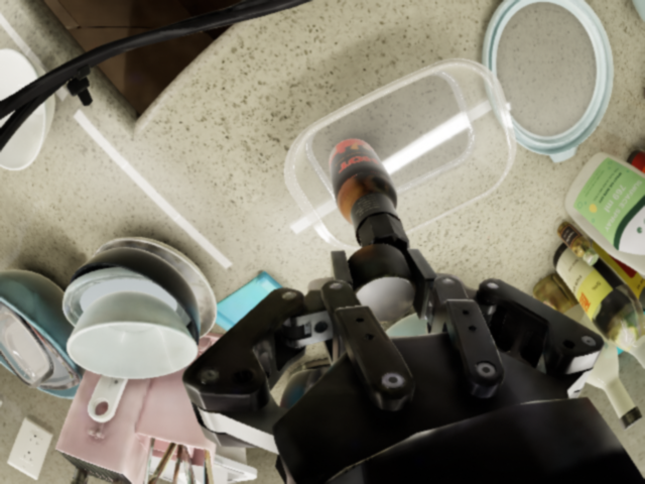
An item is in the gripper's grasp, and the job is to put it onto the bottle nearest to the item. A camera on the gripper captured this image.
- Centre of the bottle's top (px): [387, 254]
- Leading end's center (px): [375, 269]
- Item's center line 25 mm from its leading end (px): [383, 301]
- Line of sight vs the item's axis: 41°
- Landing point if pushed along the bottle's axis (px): [372, 258]
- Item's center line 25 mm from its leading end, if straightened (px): [384, 301]
